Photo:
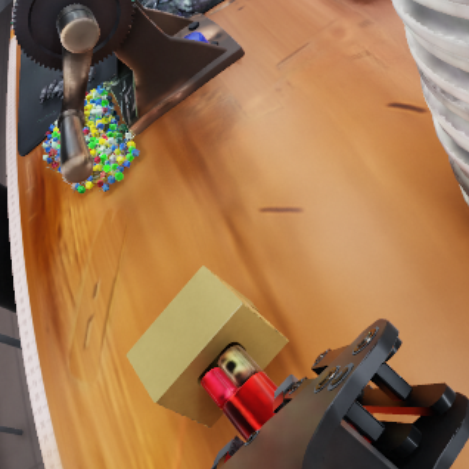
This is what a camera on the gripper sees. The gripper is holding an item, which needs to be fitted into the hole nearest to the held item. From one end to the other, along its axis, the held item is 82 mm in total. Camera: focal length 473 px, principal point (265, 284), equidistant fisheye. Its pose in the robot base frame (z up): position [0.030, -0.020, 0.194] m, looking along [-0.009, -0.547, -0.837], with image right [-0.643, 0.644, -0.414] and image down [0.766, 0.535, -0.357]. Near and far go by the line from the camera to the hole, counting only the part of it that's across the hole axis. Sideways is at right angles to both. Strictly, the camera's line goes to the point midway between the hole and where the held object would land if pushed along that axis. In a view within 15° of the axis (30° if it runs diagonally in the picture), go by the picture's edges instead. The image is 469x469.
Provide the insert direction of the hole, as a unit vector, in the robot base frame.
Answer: [0.00, -0.98, -0.21]
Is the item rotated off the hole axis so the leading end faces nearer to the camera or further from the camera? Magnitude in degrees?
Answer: nearer, 5 degrees
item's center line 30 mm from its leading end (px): (265, 418)
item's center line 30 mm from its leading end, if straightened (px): (263, 414)
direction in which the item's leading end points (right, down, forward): [-0.56, -0.51, 0.65]
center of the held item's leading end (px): (220, 365)
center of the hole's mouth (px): (222, 366)
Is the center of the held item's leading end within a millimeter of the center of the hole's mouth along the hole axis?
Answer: yes
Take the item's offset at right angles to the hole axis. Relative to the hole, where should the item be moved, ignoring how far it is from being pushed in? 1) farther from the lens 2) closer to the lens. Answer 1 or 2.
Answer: 1
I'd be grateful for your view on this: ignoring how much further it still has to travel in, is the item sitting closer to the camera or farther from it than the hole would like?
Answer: closer
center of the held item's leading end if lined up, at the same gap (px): (223, 368)
